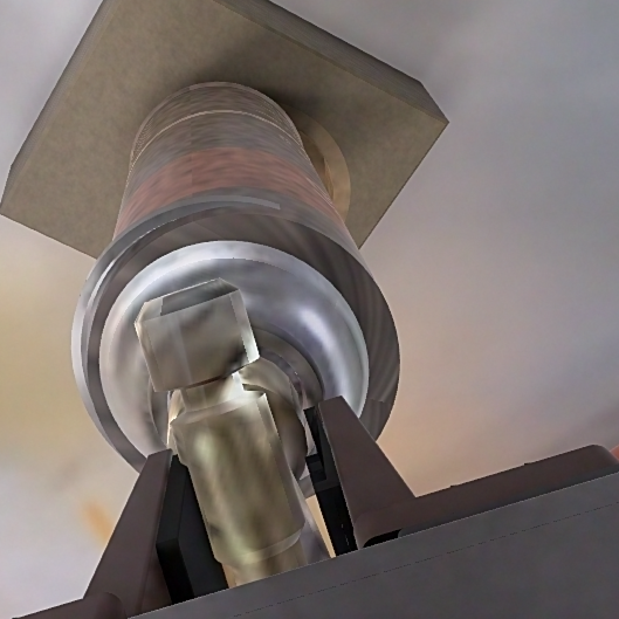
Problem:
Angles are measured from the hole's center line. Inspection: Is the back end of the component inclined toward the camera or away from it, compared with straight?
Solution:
The back end is inclined 13° toward the camera.

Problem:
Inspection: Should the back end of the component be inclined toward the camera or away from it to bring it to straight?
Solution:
The back end should be inclined 13° away from the camera.

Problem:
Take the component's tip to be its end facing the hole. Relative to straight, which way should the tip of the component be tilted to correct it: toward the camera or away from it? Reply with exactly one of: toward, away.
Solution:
toward

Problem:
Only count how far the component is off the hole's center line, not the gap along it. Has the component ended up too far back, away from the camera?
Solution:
No

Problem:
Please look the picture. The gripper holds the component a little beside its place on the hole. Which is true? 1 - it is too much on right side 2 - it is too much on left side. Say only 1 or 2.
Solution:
2

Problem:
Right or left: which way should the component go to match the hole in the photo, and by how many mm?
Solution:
Right, 7.7 mm
